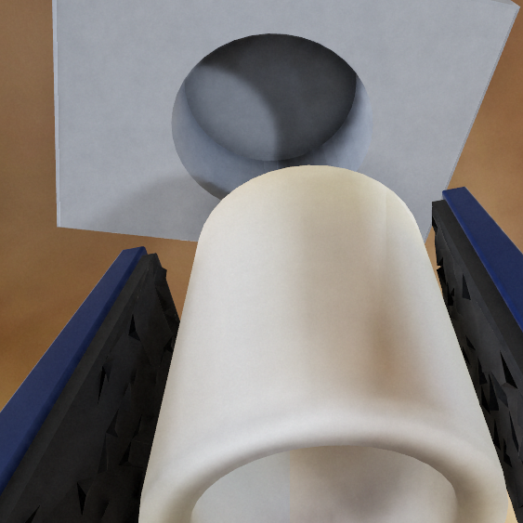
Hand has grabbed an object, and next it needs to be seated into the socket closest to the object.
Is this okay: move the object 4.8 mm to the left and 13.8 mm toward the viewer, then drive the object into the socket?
No. Swing the object's back end 3° to the right, pivoting on its leading end. Then make that move, and guide it straight in.
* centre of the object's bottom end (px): (310, 258)
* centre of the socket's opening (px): (274, 131)
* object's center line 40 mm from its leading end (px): (322, 466)
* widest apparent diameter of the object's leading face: 223 px
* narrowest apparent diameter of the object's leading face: 172 px
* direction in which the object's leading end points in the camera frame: [-0.06, -0.51, 0.86]
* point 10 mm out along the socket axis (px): (275, 154)
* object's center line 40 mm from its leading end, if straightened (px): (336, 467)
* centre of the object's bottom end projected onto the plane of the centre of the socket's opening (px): (301, 182)
